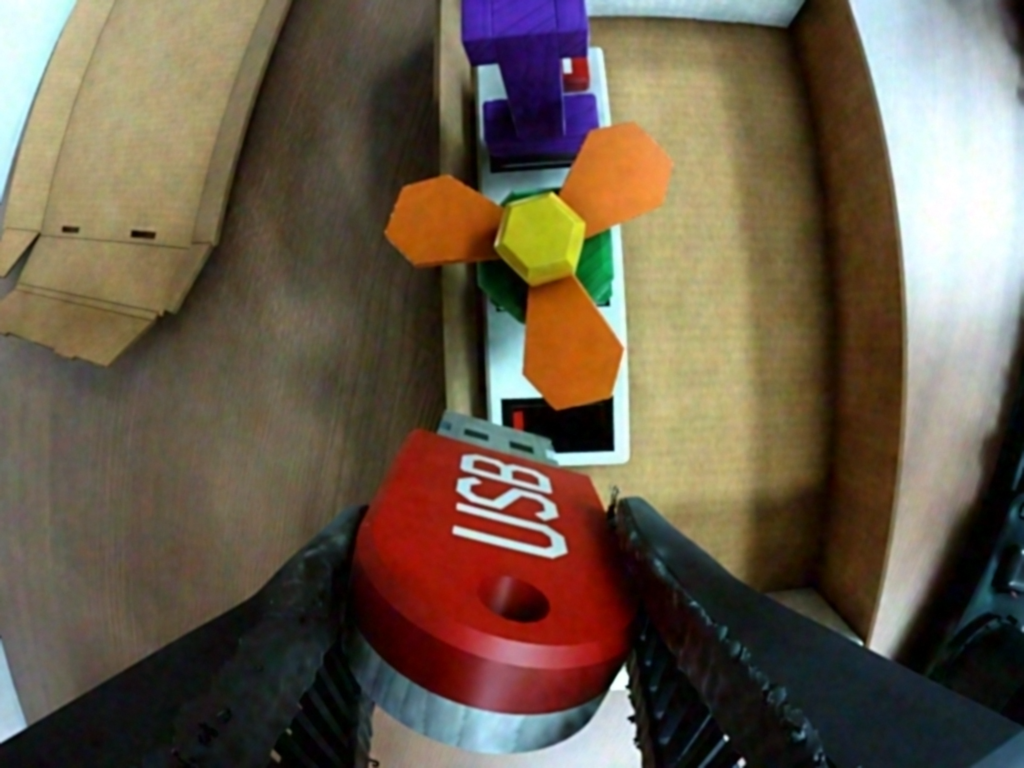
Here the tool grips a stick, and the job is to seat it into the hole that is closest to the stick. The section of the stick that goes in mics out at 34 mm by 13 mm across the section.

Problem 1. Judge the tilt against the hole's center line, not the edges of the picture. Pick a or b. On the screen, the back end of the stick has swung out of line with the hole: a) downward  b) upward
a
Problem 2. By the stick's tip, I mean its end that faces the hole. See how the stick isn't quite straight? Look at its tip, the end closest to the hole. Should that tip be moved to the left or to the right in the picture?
Right
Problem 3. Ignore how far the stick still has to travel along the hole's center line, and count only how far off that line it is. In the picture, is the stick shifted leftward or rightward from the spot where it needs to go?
It's shifted leftward.
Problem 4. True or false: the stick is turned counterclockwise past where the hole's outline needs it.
False
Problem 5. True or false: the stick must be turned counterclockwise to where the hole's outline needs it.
True
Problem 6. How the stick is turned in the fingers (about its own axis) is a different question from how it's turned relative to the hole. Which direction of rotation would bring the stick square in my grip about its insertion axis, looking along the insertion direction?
Counterclockwise
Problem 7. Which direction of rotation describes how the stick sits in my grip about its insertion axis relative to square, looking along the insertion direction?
Clockwise
